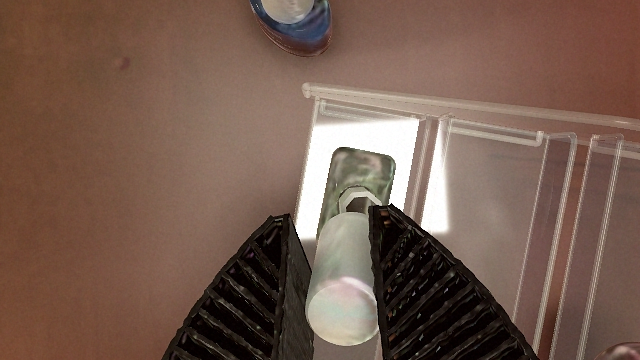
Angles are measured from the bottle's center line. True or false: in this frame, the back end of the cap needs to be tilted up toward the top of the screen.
True

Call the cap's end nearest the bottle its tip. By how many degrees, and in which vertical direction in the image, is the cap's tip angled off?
21° up

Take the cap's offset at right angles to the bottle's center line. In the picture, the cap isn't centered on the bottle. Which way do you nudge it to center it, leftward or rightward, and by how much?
Rightward, 3.8 mm

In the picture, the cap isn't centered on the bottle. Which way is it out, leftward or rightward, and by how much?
Leftward, 3.8 mm

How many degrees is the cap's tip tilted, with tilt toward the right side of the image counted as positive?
6°

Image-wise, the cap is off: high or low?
Low
